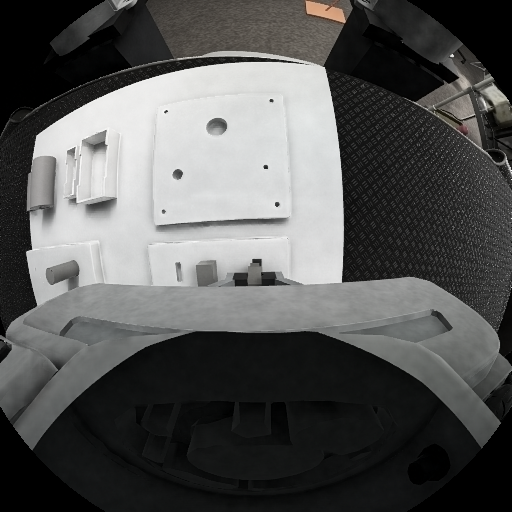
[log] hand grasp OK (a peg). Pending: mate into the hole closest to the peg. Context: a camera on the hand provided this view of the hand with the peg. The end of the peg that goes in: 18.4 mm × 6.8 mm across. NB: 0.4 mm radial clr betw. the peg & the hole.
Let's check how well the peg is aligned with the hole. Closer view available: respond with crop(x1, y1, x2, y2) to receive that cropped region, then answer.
crop(200, 230, 300, 330)
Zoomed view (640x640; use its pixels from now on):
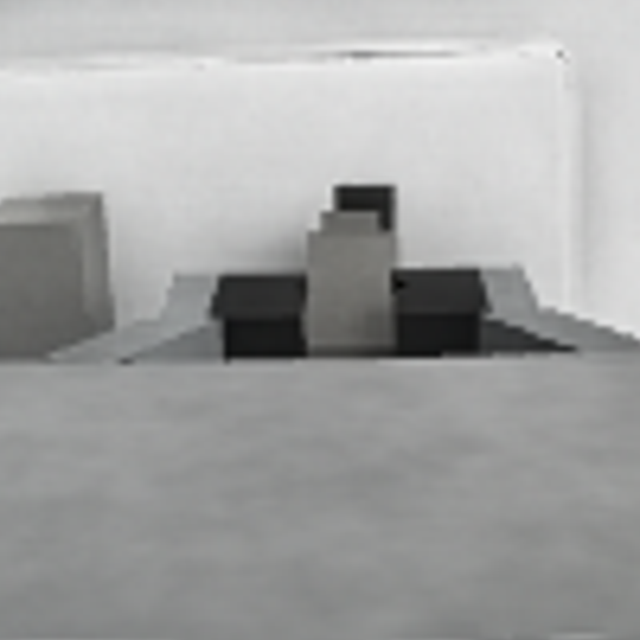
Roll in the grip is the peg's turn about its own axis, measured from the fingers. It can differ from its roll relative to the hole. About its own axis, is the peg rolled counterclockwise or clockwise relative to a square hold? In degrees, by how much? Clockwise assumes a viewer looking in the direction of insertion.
1.6° clockwise
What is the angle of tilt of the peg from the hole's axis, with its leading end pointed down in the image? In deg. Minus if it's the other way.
-10.5
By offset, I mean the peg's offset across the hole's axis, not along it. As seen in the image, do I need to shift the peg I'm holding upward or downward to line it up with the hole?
upward
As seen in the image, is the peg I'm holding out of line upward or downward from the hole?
downward
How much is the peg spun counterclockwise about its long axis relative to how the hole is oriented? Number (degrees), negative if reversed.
-2.5
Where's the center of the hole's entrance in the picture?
(367, 262)
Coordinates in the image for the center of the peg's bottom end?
(349, 281)
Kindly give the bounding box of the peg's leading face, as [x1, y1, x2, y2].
[321, 210, 379, 347]
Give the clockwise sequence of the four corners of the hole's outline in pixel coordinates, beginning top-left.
(333, 185), (395, 182), (400, 337), (339, 339)
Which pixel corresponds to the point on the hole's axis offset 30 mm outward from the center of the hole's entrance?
(374, 336)
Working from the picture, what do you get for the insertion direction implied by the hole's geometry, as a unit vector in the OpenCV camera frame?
[-0.02, -0.18, 0.98]
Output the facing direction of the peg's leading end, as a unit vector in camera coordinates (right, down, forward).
[-0.01, -0.35, 0.94]
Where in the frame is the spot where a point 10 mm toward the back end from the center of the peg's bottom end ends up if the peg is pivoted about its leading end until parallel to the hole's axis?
(350, 303)
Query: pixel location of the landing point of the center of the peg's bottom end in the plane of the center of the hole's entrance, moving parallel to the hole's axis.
(349, 276)
